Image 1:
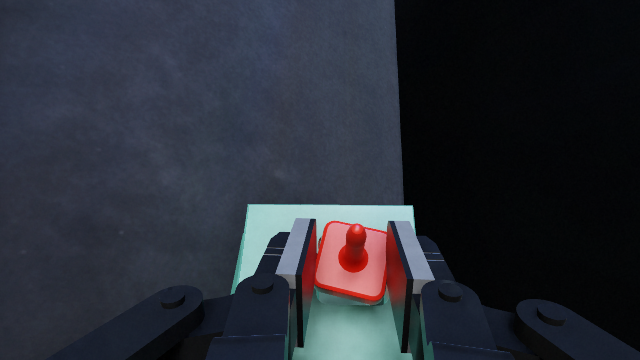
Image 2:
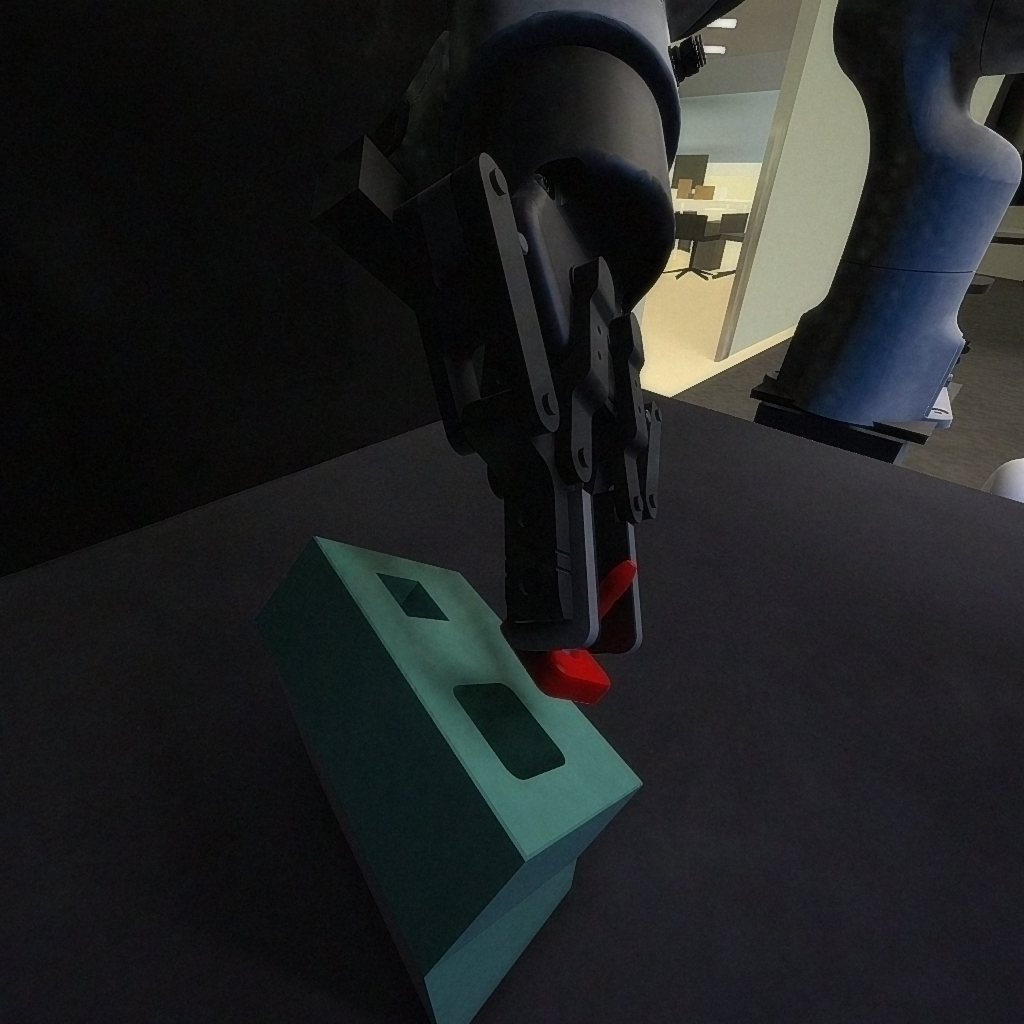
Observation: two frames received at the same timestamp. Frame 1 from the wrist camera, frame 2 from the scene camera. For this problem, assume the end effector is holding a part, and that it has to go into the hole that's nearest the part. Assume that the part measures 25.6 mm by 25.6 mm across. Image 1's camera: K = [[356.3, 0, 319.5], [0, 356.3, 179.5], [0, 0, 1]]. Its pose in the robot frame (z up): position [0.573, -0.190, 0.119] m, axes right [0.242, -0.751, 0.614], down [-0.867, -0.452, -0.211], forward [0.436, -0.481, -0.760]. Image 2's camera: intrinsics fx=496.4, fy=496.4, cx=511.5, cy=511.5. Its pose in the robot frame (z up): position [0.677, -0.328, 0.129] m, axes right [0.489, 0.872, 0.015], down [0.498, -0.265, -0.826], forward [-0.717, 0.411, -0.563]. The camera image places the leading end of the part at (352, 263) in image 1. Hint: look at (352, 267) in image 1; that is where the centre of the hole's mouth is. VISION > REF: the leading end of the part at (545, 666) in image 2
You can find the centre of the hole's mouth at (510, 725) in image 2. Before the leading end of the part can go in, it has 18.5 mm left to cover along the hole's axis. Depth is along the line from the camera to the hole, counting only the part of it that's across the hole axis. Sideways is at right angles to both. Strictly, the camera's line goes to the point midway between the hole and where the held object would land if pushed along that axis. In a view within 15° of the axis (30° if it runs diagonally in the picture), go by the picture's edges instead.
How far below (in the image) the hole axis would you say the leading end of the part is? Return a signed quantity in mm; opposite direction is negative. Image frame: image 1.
3.0
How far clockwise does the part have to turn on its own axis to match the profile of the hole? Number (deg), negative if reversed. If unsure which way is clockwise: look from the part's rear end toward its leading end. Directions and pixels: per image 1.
-12
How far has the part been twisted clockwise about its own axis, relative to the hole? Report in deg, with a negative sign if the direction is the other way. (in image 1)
12
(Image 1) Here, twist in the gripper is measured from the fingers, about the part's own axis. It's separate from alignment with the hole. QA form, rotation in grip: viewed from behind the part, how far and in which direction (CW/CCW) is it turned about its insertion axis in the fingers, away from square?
11° CW
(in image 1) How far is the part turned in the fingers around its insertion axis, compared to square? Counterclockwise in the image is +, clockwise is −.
-11°
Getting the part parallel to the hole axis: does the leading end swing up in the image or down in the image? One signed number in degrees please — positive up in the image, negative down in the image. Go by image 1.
1
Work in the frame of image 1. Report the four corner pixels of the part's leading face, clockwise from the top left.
(326, 224), (392, 239), (381, 308), (309, 290)
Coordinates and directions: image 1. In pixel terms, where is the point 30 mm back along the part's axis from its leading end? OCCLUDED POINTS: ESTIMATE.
(356, 236)
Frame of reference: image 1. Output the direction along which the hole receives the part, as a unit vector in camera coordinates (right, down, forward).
[0.06, 0.46, 0.89]
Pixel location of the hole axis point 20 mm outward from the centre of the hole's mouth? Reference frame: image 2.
(555, 670)
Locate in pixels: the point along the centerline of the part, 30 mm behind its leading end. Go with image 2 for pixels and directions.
(617, 581)
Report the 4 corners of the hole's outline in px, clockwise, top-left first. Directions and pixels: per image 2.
(447, 685), (506, 682), (570, 762), (516, 783)
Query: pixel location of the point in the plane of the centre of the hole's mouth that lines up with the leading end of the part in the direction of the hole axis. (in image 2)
(504, 716)
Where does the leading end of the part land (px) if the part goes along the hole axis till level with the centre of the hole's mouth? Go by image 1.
(351, 275)
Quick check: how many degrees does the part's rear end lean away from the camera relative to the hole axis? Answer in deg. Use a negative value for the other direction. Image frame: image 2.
-1
